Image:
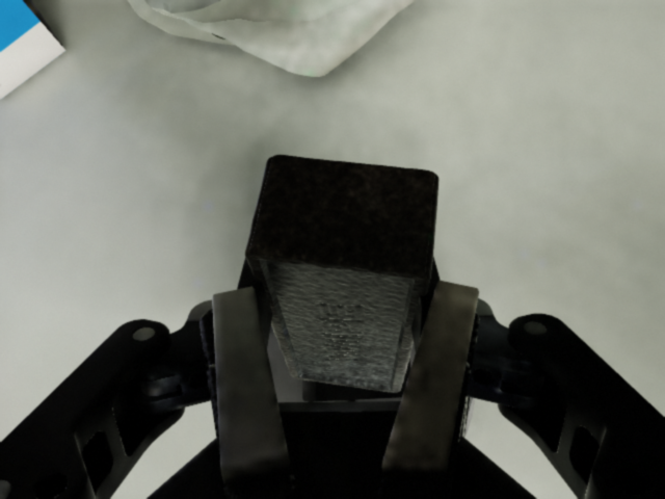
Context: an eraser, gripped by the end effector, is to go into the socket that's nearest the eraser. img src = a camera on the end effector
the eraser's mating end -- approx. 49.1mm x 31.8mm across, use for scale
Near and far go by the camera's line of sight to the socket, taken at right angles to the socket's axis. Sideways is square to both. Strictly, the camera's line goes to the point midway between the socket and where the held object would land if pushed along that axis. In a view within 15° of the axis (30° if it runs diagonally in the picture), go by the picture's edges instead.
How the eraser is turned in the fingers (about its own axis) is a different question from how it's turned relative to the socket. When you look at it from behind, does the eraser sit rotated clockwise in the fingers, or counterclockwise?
clockwise
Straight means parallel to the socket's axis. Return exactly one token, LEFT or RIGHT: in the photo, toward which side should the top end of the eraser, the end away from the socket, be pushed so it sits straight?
LEFT
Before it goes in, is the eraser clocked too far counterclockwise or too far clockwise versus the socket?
clockwise
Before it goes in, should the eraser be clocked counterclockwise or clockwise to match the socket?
counterclockwise
